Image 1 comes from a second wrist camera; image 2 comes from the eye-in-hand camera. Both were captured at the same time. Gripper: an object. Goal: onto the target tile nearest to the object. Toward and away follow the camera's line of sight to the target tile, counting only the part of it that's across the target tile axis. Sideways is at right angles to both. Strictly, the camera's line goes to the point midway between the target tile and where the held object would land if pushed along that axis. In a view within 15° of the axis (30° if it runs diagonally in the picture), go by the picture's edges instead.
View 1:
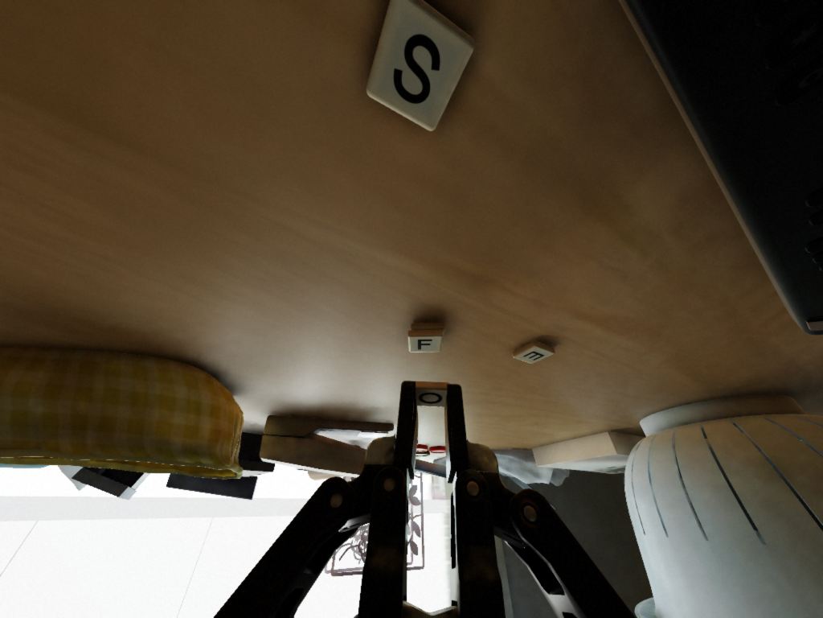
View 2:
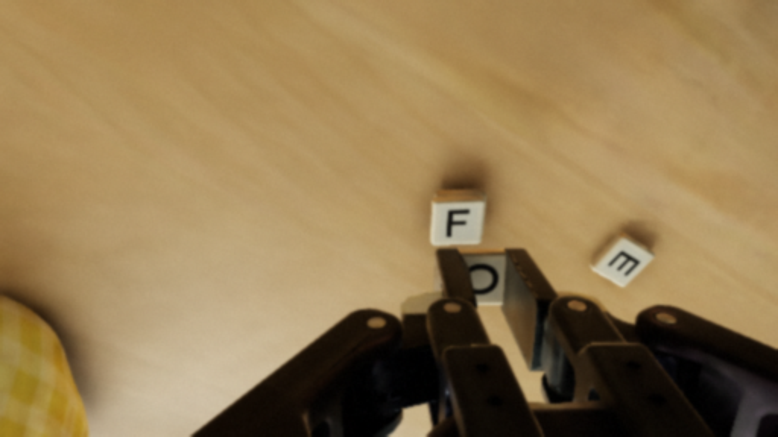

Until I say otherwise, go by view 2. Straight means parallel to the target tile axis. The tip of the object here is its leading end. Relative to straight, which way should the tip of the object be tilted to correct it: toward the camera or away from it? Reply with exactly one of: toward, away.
toward
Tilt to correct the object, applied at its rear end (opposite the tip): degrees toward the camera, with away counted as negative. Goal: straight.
-11°
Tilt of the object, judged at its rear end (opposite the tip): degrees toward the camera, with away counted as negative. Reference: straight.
11°
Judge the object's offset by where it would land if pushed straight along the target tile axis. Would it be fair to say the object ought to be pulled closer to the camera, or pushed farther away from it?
pulled
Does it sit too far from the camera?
Yes.
